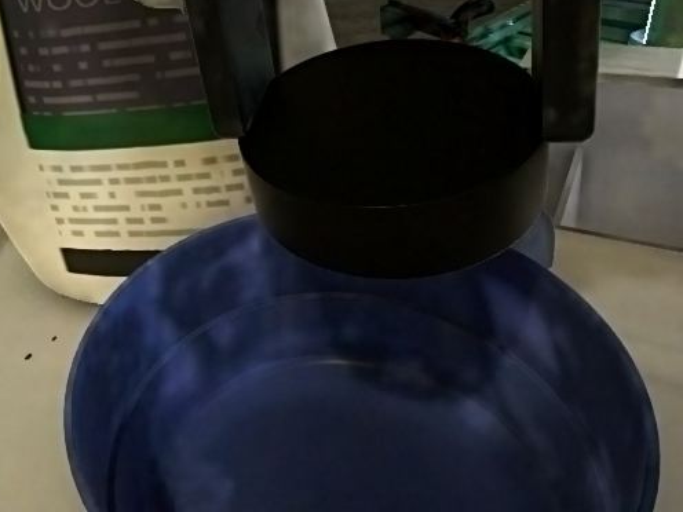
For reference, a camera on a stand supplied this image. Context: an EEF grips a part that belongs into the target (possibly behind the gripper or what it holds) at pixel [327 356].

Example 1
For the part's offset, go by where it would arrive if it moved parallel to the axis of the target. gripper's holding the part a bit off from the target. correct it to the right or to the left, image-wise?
to the left
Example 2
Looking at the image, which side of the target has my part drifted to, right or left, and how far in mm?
Right, 13.3 mm
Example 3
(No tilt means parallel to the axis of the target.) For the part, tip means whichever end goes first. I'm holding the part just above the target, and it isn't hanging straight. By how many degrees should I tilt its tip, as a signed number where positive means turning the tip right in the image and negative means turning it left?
-3.7°
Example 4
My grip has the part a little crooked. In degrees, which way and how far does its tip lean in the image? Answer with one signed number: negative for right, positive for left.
-3.7°
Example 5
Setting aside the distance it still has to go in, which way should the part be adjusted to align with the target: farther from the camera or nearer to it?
Nearer
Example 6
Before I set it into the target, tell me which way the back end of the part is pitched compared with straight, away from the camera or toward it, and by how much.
Toward the camera by 7.3°
